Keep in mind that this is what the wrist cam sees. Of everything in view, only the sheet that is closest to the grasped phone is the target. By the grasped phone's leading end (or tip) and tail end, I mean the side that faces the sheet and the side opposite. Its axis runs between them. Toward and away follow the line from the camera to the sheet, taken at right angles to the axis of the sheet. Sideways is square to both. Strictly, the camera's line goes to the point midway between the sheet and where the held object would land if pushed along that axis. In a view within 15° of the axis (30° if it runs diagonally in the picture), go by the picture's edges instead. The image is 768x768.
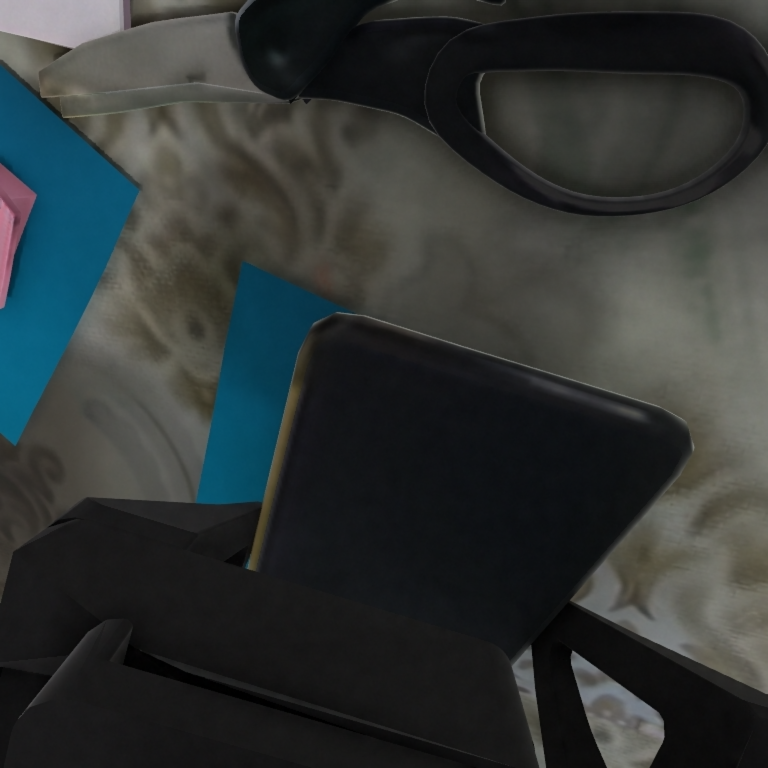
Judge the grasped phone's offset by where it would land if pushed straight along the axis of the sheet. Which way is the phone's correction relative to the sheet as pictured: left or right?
Left
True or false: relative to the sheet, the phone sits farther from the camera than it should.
False
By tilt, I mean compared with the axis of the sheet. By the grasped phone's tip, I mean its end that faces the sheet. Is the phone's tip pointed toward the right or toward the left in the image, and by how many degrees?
Toward the left, 13°
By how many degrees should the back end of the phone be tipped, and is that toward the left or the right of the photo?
13°, toward the left.
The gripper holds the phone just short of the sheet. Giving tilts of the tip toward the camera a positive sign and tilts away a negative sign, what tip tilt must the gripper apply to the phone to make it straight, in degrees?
-3°
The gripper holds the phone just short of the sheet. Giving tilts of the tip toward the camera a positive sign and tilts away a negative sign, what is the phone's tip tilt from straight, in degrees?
+3°
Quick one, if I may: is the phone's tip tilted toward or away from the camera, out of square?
Toward
